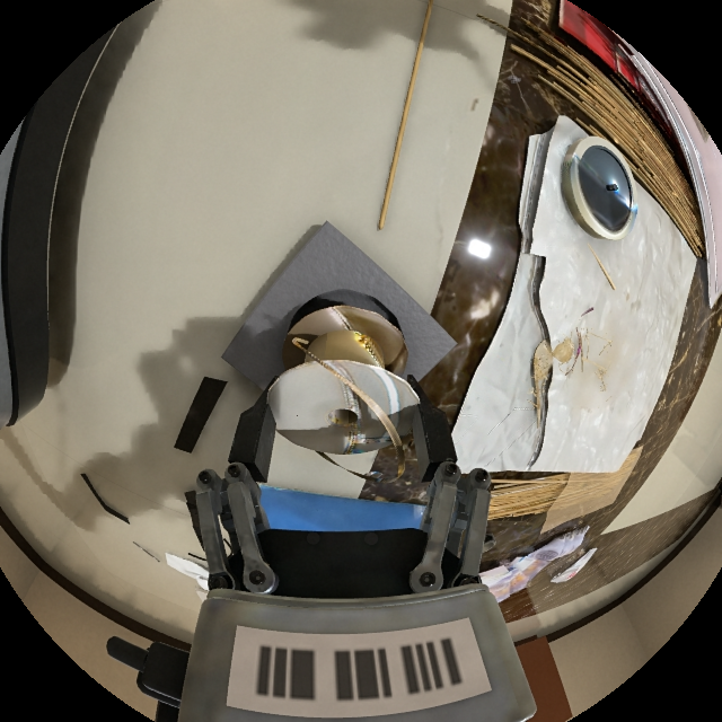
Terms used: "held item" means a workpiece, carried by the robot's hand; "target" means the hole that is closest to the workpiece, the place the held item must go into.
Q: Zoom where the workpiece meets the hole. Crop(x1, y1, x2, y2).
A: crop(190, 210, 470, 490)
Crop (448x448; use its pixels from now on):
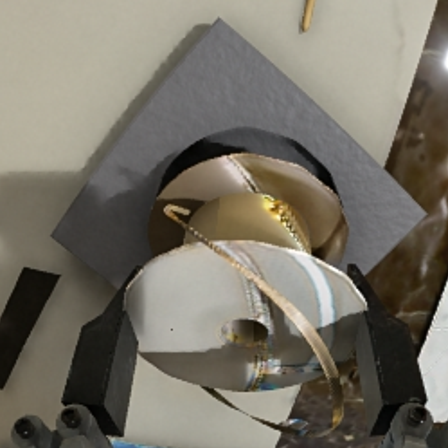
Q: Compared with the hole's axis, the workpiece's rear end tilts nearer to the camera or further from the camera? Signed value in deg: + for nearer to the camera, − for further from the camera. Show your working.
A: If it were straight, the workpiece would be seen about 22° from end-on
It's seen about 42° from end-on
Its rear end leans 42 - 22 = 20° further from the camera, so its leading end points nearer to the camera
So: -20
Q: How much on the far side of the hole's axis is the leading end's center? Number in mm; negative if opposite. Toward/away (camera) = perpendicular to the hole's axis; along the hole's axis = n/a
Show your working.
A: Leading end at (248, 240), hole at (246, 225)
Gap along the axis ≈ 14.7 mm
Pushed straight in, it lands at (248, 226)
Its miss has a component of 0.9 px further from the camera
Scale that way ≈ 2.3 px/mm
Offset = 0.9 / 2.3 = 0.4 mm
So: 0.4
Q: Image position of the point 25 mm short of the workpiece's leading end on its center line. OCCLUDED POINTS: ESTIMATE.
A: (247, 290)
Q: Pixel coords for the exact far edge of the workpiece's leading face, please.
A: (245, 305)
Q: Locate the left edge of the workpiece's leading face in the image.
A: (148, 236)
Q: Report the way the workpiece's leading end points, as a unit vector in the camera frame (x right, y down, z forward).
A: [-0.02, -0.68, 0.74]
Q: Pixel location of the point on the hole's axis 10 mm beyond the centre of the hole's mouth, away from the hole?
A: (246, 234)
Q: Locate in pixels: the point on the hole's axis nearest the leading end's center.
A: (246, 239)
